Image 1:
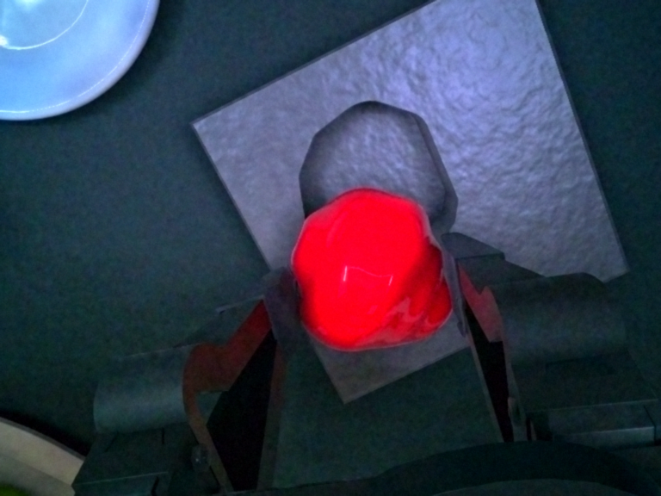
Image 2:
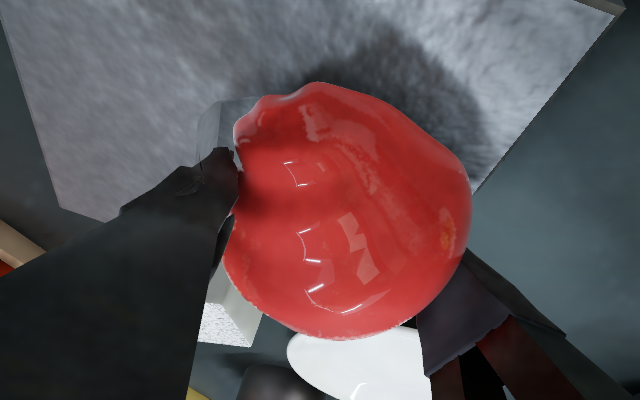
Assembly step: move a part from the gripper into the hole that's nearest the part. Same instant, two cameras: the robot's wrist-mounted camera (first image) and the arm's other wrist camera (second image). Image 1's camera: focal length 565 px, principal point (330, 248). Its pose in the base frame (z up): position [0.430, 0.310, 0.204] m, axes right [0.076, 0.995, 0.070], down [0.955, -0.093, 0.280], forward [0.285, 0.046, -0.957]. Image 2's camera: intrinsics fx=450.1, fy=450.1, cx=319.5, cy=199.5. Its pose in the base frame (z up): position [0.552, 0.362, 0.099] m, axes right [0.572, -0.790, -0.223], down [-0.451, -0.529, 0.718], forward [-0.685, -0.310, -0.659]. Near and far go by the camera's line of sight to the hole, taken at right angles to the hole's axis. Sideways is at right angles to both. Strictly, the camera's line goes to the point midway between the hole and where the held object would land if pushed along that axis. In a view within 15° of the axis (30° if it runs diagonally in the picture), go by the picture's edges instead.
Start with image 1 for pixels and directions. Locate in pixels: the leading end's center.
(373, 269)

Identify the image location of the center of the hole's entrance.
(378, 189)

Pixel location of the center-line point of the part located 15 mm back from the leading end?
(373, 294)

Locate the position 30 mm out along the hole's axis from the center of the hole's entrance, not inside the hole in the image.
(395, 209)

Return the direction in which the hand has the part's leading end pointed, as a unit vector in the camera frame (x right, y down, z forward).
[0.07, -0.46, 0.89]

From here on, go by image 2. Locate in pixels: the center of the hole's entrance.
(277, 189)

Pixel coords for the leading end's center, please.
(332, 198)

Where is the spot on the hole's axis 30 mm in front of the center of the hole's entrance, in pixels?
(239, 285)

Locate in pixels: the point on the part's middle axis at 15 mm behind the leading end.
(334, 254)

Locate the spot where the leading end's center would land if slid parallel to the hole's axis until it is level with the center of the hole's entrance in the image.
(344, 155)

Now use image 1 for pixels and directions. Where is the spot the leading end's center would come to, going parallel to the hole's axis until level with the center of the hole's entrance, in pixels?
(367, 256)

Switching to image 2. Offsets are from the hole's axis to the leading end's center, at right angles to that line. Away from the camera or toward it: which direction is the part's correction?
Away from the camera.

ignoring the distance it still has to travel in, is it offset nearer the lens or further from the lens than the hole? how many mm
nearer the lens, 19.2 mm

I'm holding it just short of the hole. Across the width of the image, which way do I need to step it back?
To the left.

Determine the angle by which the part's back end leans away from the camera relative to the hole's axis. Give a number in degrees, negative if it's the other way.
-6

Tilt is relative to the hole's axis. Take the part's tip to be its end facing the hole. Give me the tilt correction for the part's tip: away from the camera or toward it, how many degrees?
Toward the camera, 6°

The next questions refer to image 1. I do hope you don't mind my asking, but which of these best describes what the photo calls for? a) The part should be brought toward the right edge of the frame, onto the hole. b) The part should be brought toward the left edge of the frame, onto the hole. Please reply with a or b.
a

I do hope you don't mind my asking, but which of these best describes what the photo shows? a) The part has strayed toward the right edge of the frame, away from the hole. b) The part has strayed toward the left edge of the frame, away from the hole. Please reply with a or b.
b
